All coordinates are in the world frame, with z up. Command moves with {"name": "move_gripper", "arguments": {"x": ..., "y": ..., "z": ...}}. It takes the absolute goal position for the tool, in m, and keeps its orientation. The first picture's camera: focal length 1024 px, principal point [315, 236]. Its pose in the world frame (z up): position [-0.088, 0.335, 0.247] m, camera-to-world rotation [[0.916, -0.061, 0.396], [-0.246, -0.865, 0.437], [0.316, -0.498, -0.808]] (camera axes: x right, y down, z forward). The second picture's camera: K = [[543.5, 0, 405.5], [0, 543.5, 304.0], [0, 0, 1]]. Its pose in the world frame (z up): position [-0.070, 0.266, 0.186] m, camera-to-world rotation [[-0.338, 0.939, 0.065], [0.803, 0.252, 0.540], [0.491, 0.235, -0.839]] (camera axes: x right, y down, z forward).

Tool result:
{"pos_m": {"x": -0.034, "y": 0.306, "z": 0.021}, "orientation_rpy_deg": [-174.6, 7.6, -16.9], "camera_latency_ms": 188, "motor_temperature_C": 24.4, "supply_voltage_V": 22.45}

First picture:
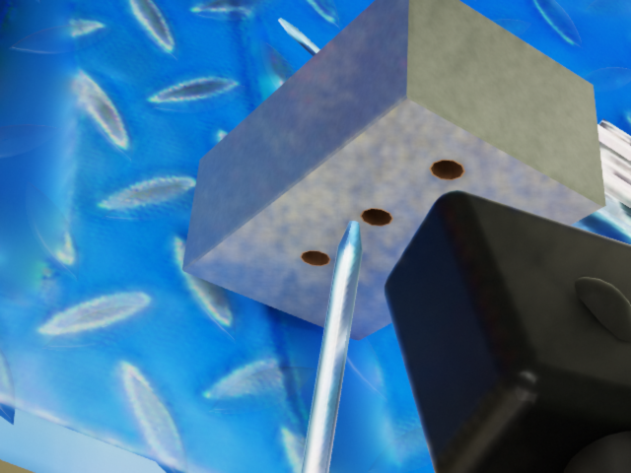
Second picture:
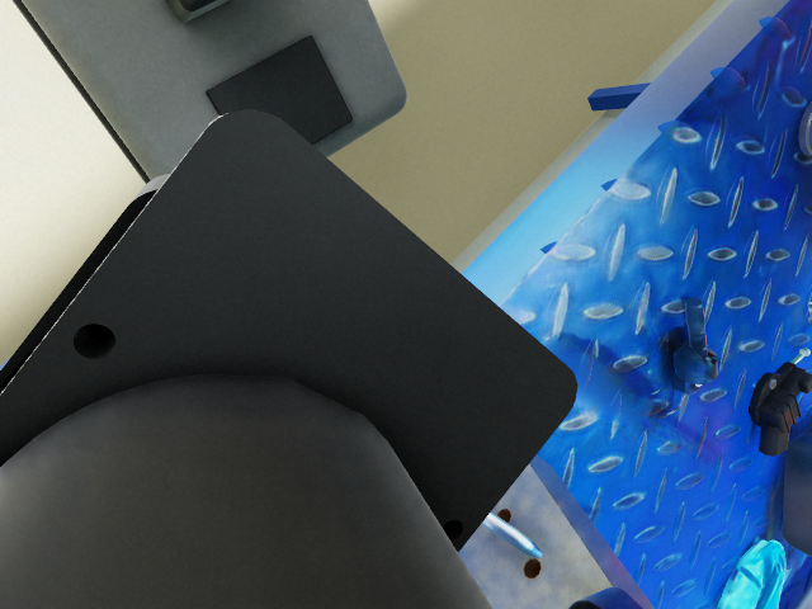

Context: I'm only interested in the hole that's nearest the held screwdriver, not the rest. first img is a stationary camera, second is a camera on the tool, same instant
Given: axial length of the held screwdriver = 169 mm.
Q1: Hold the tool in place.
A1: {"name": "move_gripper", "arguments": {"x": -0.034, "y": 0.306, "z": 0.021}}
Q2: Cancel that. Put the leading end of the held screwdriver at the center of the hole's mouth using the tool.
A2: {"name": "move_gripper", "arguments": {"x": -0.026, "y": 0.309, "z": 0.018}}
